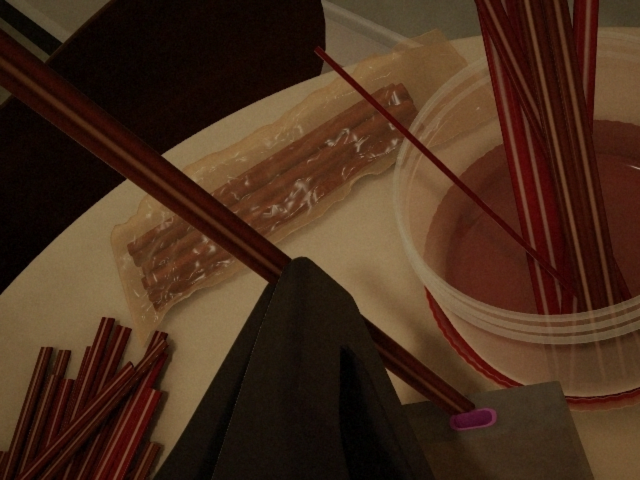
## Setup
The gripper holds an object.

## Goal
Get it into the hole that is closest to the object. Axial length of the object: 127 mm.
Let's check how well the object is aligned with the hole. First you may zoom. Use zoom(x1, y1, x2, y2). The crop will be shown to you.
zoom(380, 320, 530, 470)
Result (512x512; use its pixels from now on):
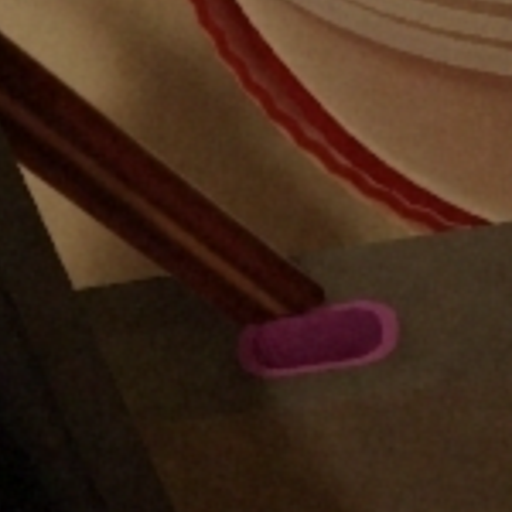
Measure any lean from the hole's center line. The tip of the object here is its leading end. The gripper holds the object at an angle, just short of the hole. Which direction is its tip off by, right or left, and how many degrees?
Right, 14 degrees
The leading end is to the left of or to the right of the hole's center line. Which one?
Left
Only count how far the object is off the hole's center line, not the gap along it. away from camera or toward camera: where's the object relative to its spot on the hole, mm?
away from camera, 2.5 mm
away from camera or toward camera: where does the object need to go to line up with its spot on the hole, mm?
toward camera, 2.5 mm
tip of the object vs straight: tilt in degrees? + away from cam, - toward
+6°
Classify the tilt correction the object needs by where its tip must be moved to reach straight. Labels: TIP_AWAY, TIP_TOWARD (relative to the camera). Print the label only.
TIP_TOWARD
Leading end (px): [278, 304]
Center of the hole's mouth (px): [317, 338]
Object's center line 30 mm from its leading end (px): [18, 106]
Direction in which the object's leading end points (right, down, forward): [0.58, 0.49, 0.65]
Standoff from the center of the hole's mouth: 1.2 mm
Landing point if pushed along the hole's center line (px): [283, 315]
